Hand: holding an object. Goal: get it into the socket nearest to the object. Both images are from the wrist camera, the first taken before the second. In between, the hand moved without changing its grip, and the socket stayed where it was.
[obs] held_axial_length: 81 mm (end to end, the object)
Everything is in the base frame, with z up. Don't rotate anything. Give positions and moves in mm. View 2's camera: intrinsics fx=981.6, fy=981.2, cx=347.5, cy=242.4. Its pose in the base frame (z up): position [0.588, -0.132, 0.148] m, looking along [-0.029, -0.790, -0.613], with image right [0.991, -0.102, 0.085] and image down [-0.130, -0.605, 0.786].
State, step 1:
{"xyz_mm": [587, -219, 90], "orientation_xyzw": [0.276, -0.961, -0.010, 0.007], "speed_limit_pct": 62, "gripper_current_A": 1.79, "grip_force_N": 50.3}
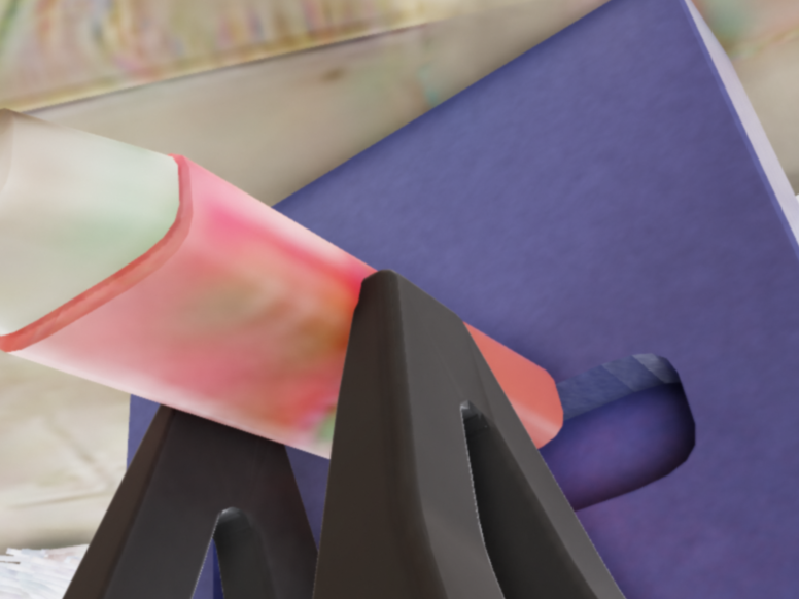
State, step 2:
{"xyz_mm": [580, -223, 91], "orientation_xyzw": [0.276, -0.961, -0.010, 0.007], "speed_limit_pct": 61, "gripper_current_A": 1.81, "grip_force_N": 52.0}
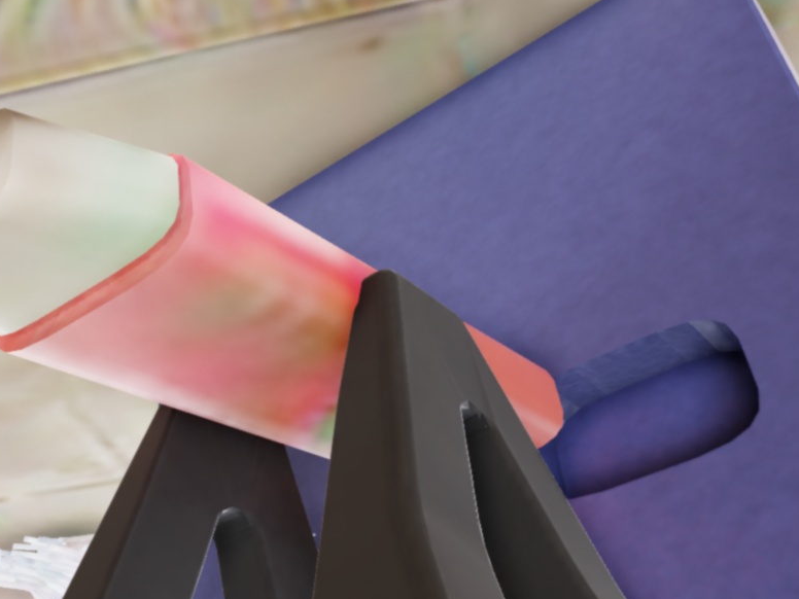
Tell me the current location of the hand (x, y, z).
[580, -223, 91]

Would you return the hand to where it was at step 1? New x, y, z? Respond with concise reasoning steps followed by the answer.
Now at [580, -223, 91]
Move by [7, 4, -1]
x: 580 + 7 = 587
y: -223 + 4 = -219
z: 91 - 1 = 90
=> [587, -219, 90]
